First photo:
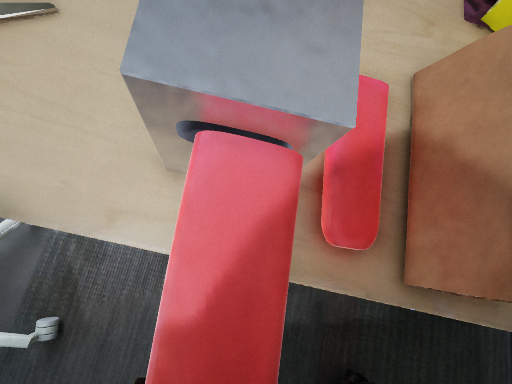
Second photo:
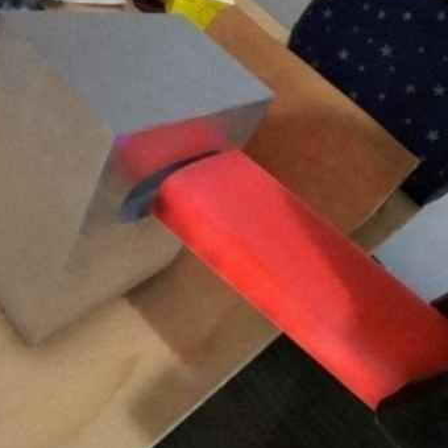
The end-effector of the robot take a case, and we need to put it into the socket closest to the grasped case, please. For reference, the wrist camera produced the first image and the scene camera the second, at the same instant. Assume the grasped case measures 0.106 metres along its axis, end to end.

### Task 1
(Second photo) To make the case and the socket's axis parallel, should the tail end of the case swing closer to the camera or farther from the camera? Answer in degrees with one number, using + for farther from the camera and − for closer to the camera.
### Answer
6
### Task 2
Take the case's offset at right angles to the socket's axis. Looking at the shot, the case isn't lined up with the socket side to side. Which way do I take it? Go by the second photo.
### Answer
Left
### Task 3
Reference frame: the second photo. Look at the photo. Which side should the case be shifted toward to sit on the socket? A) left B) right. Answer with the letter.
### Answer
A
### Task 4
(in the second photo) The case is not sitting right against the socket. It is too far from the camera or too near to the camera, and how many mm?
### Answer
Too far from the camera, by 2.2 mm.
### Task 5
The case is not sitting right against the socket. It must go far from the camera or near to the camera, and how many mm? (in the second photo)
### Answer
Near to the camera, by 2.2 mm.
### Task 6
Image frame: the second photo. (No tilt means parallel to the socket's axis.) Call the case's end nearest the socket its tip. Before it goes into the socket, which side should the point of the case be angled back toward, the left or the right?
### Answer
It should be angled back toward the right.
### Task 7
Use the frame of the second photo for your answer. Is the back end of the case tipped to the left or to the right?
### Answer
right
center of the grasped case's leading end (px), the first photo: (249, 151)
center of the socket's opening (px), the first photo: (235, 141)
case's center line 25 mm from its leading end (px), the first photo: (240, 212)
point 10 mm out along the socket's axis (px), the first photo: (231, 165)
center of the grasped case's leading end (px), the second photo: (200, 180)
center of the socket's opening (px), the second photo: (176, 184)
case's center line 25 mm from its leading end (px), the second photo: (257, 228)
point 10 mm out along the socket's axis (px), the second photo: (196, 205)
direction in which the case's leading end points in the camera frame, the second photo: [-0.73, -0.58, 0.36]
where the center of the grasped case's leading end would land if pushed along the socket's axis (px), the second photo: (192, 172)
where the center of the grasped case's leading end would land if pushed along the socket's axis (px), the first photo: (251, 141)
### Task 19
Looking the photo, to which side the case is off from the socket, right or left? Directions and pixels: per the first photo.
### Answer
Right
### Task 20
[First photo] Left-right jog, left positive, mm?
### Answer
6.3 mm
